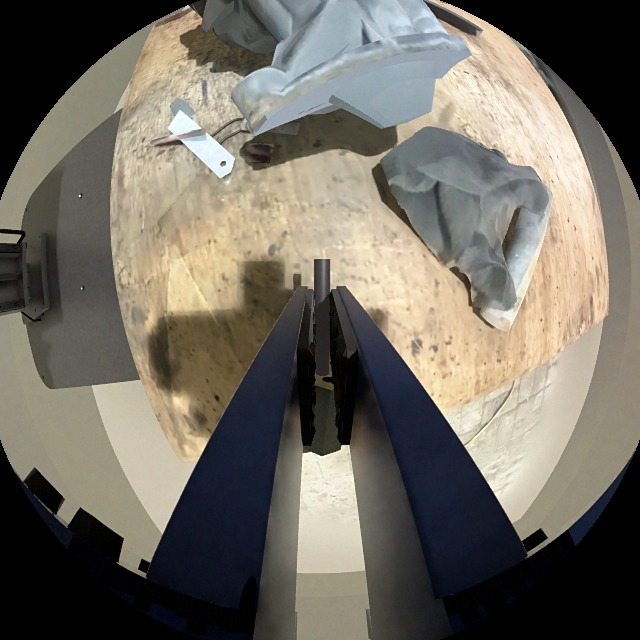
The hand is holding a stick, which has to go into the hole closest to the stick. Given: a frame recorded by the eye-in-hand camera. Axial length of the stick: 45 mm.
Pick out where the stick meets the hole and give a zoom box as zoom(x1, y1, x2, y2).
zoom(250, 290, 370, 410)
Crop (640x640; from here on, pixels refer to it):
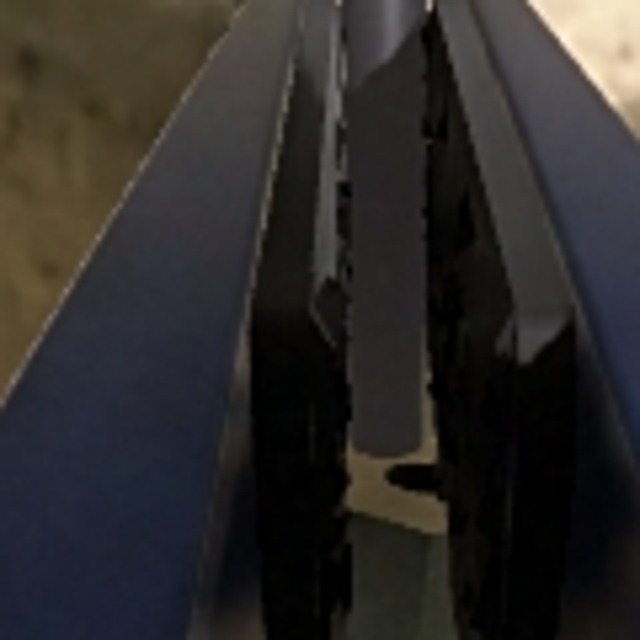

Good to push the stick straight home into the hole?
No. Tilt the stick's rear end 5.5° to the right and 7.9° away from the viewer, pivoting on its leading end. Shift the stick 0.0032 m to the right and 0.0045 m away from the viewer. Then push it straight in.

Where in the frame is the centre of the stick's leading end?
(386, 440)

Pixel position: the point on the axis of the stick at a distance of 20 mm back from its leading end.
(385, 192)

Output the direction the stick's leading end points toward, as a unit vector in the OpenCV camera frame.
[0.01, 0.96, 0.28]

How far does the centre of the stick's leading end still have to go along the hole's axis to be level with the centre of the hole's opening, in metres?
0.0047 m

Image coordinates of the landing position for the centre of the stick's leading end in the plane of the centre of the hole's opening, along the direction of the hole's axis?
(380, 495)

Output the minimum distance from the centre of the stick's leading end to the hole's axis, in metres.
0.0055
